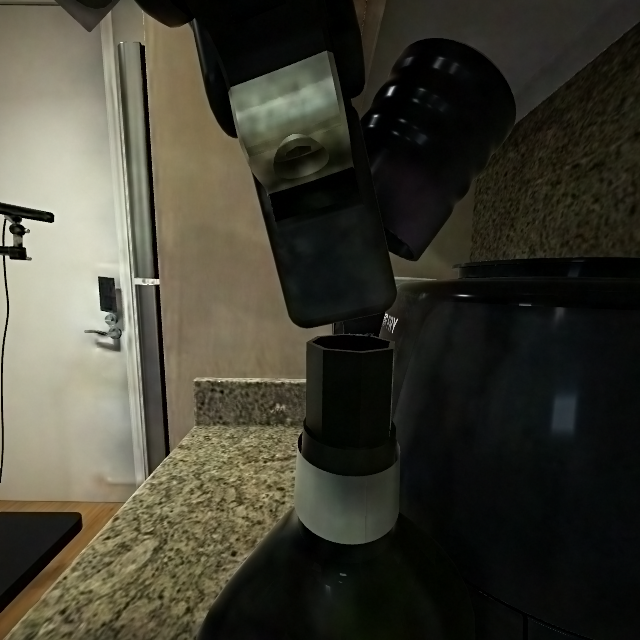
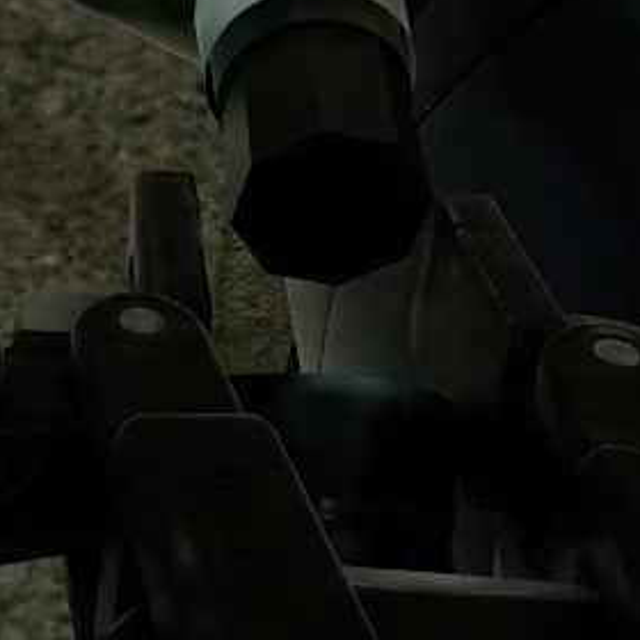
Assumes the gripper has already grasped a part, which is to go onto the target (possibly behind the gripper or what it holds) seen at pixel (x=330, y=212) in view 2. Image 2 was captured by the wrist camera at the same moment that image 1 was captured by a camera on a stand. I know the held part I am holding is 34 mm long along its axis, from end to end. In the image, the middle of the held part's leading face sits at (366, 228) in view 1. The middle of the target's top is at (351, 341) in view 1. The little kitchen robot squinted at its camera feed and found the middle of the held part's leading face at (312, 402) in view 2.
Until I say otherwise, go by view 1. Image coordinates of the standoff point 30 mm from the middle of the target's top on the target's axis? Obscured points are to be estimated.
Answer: (354, 234)
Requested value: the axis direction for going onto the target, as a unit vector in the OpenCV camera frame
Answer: [-0.01, 0.99, 0.13]
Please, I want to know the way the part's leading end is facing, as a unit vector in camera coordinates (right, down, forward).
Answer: [-0.55, 0.82, 0.20]
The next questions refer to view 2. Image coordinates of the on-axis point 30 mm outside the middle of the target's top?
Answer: (357, 379)
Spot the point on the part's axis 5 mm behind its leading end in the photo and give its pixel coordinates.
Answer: (311, 446)
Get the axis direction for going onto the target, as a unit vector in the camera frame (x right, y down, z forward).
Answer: [0.05, -0.63, 0.77]
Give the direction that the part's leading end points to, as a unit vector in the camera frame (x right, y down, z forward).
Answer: [0.08, -0.95, 0.30]
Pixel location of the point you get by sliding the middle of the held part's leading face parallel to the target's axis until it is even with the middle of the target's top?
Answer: (290, 228)
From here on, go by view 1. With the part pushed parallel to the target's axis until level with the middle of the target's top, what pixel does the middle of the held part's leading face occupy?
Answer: (362, 345)
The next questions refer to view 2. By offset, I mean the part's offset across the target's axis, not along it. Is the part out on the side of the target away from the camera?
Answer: Yes
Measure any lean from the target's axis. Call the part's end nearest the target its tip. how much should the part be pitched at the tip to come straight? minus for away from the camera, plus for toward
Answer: -31.8°
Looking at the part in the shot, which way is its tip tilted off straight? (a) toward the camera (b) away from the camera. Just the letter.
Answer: a
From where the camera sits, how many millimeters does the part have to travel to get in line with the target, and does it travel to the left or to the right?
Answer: 5.3 mm, to the right
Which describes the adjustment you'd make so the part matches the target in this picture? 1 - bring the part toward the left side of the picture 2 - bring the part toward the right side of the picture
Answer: 2
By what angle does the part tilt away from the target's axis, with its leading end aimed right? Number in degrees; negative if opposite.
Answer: 8.8
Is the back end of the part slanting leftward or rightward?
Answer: It slants leftward.
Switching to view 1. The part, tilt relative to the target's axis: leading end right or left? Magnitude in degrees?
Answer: 32.8° left
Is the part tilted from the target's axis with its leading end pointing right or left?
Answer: left
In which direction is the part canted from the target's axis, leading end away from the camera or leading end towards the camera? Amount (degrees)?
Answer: 1.2° away
